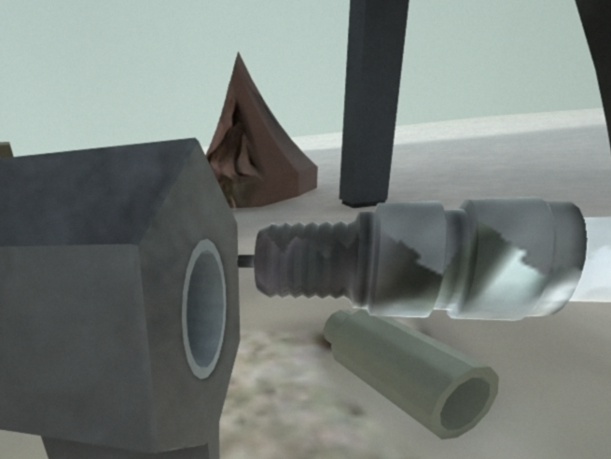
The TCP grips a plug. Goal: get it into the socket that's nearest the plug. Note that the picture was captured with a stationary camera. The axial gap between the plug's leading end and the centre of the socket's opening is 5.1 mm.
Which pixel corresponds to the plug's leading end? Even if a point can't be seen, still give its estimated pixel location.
(235, 261)
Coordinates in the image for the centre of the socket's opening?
(207, 310)
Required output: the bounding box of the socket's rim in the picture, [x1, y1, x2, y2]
[186, 250, 223, 368]
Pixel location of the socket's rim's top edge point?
(208, 250)
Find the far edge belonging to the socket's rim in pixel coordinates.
(223, 307)
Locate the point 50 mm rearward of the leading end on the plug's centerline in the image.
(564, 260)
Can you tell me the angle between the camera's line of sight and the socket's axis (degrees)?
71.9 deg
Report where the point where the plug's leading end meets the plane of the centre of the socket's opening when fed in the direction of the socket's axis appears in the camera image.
(209, 261)
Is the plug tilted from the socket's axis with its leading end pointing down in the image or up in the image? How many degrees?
Up, 0.2 deg
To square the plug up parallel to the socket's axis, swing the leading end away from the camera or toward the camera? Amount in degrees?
Away, 0.2 deg
